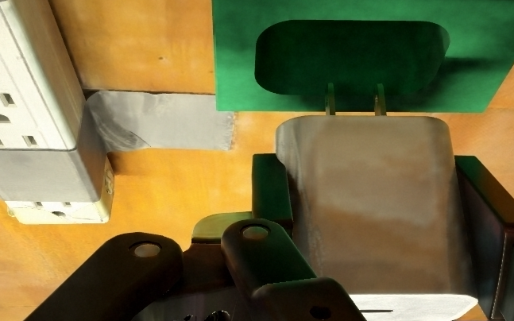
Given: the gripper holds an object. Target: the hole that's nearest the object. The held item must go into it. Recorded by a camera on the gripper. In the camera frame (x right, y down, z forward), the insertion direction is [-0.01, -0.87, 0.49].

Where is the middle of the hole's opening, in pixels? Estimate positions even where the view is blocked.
(348, 60)
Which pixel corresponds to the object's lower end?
(353, 86)
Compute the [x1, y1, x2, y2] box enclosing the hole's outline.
[254, 19, 450, 95]
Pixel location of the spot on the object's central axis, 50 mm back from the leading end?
(370, 276)
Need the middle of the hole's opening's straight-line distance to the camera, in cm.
16.8 cm
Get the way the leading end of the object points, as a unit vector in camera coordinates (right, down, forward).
[-0.01, -0.88, 0.48]
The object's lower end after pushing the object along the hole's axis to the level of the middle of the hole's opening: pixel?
(352, 83)
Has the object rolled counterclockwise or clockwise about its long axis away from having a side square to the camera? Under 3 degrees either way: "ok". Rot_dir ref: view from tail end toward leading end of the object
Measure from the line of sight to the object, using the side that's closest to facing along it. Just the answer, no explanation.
clockwise
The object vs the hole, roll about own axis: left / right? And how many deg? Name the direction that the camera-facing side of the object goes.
0 degrees
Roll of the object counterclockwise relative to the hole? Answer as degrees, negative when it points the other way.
0
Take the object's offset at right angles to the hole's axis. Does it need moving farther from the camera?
No.
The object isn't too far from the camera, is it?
Yes, it is.
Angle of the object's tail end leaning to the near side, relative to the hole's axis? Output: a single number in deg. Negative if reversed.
-1
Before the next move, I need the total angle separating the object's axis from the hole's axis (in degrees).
1 degree
